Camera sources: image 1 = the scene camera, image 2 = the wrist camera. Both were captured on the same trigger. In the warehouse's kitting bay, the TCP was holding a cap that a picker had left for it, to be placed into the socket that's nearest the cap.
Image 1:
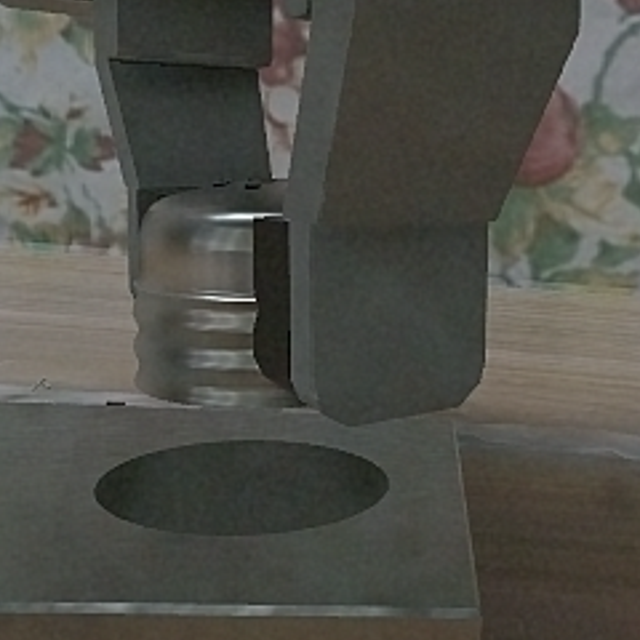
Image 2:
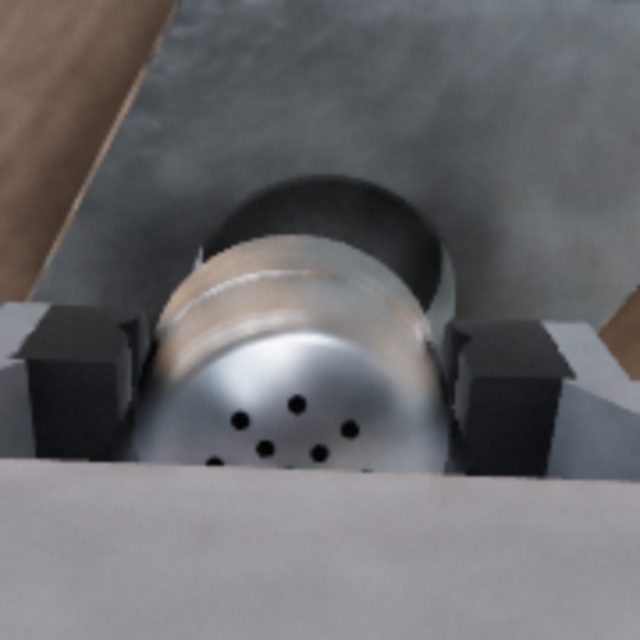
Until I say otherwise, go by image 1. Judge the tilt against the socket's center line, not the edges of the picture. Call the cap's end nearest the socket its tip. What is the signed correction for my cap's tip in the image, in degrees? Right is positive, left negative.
-4°
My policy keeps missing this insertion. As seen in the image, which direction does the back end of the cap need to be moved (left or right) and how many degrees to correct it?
Right, 4 degrees
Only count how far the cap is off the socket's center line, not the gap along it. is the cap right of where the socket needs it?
yes
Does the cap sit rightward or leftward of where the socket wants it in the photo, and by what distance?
Rightward, 3.6 mm
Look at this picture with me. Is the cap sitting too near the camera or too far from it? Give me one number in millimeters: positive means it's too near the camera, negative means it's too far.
+2.1 mm
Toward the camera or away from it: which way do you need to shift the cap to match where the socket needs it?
Away
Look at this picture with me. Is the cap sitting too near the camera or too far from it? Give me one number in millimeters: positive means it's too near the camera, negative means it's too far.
+2.1 mm
